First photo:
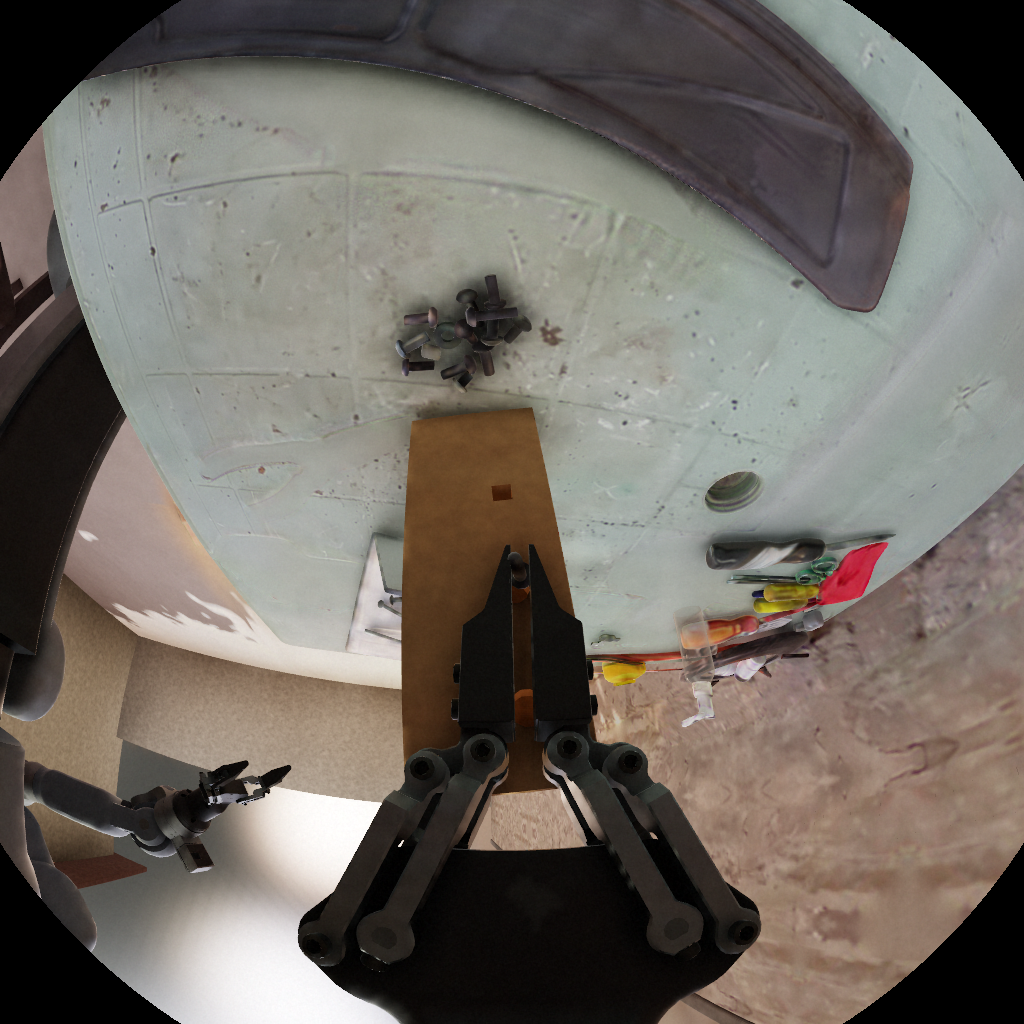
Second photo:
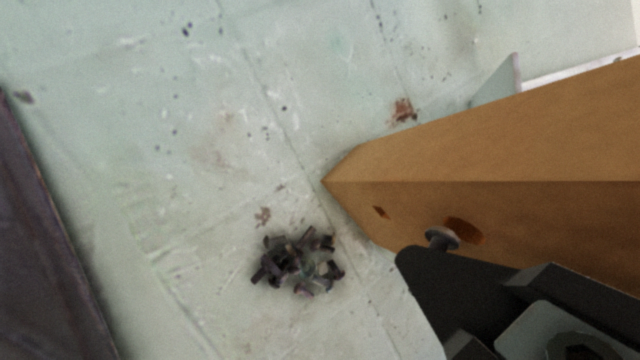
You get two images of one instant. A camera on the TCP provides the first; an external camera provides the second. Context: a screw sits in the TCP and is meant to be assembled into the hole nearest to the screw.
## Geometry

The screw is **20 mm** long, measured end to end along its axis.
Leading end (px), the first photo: [520, 576]
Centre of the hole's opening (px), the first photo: [513, 587]
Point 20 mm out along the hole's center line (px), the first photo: [510, 559]
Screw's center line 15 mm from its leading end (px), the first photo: [519, 564]
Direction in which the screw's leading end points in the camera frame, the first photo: [0.04, 0.39, 0.92]
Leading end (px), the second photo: [444, 233]
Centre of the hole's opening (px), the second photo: [462, 230]
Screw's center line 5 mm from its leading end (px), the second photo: [437, 246]
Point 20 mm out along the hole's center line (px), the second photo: [421, 284]
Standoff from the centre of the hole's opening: 4.1 mm
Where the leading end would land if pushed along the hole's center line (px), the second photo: [452, 222]
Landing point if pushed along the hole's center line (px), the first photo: [520, 581]
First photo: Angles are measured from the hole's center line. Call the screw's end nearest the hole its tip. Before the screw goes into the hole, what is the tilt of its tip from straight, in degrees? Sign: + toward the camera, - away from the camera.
-13°
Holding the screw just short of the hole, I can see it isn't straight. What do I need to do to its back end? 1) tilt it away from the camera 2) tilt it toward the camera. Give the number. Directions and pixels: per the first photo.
1
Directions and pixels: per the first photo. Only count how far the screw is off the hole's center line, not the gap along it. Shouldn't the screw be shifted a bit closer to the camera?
Yes
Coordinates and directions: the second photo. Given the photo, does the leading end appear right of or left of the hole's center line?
Left
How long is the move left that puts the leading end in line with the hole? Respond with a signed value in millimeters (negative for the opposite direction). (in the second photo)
-3.3
